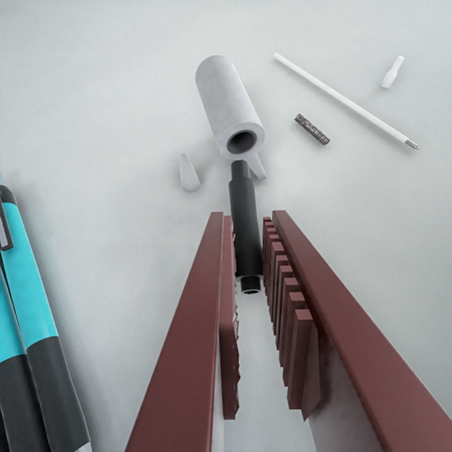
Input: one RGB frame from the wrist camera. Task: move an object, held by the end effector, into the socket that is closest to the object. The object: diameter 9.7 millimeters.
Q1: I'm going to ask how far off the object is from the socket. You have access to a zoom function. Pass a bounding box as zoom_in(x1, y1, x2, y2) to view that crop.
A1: zoom_in(190, 90, 350, 250)
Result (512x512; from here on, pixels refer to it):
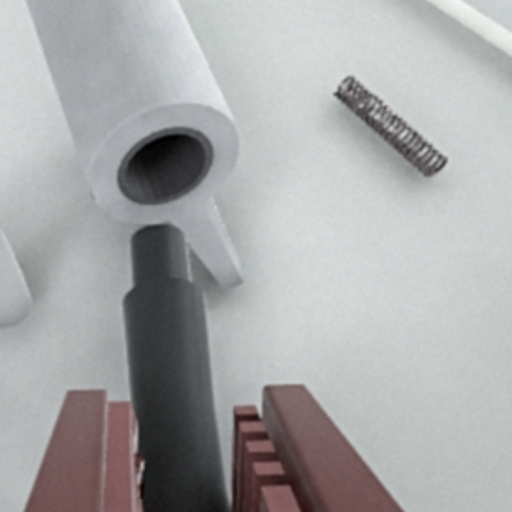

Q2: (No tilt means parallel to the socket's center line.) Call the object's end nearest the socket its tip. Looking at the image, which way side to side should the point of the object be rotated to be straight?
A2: Left

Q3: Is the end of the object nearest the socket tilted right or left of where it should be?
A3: right

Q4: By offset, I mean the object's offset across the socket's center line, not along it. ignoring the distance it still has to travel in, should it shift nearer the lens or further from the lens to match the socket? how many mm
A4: nearer the lens, 2.1 mm
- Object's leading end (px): (157, 243)
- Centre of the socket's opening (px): (165, 167)
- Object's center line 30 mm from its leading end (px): (179, 470)
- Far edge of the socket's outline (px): (175, 195)
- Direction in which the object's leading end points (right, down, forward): [-0.05, -0.89, 0.46]
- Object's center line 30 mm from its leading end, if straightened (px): (239, 461)
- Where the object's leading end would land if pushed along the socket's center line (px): (138, 192)
